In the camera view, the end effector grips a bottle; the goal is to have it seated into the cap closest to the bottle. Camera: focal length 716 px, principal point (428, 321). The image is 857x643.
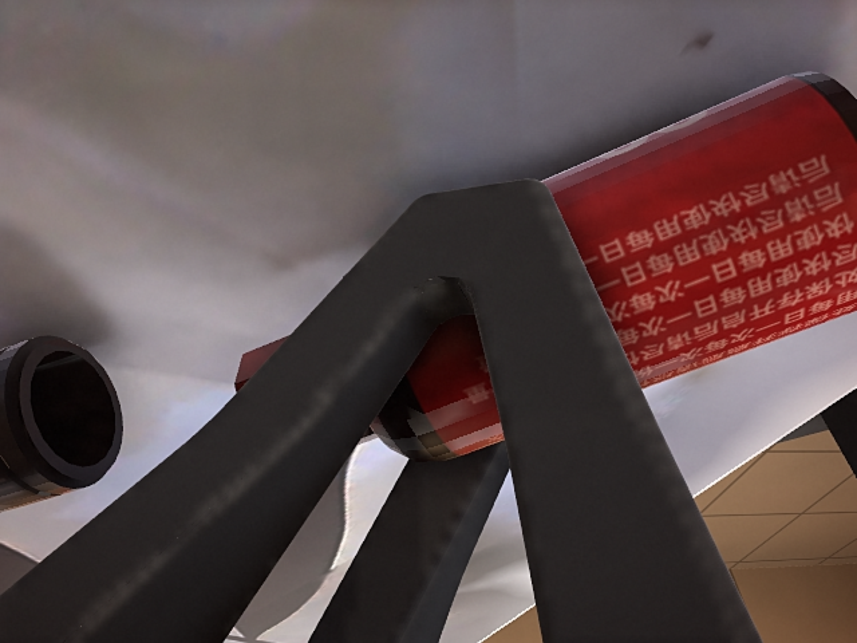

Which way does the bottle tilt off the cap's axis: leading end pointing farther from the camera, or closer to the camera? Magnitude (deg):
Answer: Farther, 1°
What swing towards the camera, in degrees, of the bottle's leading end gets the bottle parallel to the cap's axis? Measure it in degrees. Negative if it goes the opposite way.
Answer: 1
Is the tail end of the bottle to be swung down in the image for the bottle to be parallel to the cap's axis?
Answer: Yes
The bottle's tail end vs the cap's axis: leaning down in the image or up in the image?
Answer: Up
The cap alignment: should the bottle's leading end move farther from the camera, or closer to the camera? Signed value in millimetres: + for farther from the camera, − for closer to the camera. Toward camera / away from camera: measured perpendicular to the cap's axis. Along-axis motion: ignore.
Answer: -0.5
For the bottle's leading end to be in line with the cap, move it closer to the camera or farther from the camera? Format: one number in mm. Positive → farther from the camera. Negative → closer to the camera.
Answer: -0.5
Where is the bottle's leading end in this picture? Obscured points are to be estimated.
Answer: (269, 411)
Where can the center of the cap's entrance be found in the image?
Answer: (75, 407)
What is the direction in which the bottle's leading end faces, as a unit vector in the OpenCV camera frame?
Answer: [-0.91, 0.37, 0.18]
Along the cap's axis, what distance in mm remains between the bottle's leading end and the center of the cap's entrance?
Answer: 24.3 mm
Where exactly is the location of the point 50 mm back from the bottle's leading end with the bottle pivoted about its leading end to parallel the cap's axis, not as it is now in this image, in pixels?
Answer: (684, 286)
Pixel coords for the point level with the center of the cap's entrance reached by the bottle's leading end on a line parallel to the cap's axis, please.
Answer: (95, 464)
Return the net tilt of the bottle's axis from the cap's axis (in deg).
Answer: 5°
